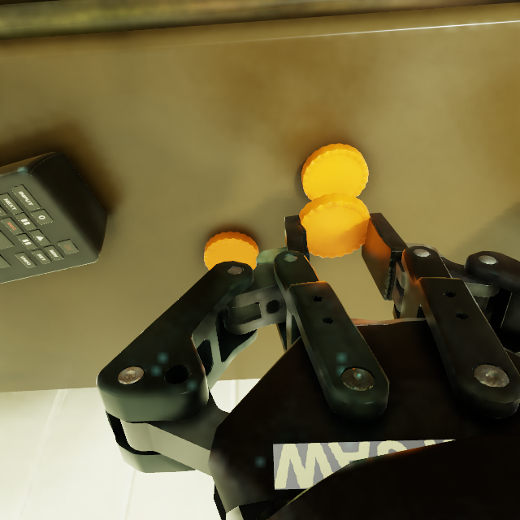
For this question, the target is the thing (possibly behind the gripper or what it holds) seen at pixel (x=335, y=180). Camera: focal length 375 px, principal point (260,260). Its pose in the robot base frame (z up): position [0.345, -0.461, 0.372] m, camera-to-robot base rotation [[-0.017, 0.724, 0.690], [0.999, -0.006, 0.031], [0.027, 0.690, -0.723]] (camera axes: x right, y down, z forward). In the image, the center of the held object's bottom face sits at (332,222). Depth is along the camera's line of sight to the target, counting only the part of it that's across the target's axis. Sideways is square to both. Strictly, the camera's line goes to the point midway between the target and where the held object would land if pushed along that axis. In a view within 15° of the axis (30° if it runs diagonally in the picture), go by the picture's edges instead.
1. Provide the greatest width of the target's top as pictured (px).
68 px

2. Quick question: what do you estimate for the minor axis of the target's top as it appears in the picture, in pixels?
55 px

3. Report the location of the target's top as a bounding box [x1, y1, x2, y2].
[303, 149, 368, 206]

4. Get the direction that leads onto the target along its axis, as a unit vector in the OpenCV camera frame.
[-0.03, -0.69, 0.72]

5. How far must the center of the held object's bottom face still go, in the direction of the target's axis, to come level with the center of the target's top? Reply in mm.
27 mm

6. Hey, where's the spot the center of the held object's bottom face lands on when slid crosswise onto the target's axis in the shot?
(346,213)

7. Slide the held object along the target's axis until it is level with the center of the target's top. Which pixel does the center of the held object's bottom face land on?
(323,188)

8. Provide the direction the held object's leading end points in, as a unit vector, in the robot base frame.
[-0.03, 0.02, -1.00]

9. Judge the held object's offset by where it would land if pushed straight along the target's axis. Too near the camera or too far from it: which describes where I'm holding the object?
Too far from it.

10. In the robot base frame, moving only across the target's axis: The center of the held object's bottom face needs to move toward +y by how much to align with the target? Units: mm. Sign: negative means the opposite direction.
5

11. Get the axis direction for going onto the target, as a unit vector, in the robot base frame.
[0.00, 0.00, -1.00]
